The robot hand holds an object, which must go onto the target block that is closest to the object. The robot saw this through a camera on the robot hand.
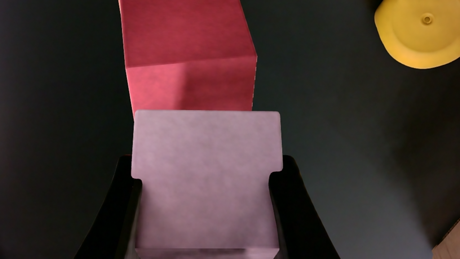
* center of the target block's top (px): [194, 103]
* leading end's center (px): [206, 137]
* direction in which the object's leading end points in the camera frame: [-0.02, -0.91, 0.41]
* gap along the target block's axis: 1.83 cm
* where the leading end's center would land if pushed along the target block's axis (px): [196, 87]
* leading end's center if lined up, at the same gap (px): [202, 153]
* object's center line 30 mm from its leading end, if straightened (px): [224, 238]
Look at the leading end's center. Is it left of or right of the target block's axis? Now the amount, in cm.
right, 0.17 cm
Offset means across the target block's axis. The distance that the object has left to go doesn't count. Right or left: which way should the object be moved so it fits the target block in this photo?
left
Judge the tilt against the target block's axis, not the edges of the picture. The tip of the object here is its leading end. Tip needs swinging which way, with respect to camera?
Away from the camera.
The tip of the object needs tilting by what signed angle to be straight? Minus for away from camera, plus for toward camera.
-12.7°
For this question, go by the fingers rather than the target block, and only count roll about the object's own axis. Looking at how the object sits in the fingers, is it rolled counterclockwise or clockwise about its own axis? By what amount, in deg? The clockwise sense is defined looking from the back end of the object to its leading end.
clockwise, 0.9°
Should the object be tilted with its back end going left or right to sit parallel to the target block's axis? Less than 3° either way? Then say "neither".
right
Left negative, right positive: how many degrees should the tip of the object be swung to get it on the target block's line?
-9.7°
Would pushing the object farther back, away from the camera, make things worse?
No
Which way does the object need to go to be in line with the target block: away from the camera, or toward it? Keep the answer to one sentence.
It needs to go away from the camera.
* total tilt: 15.9°
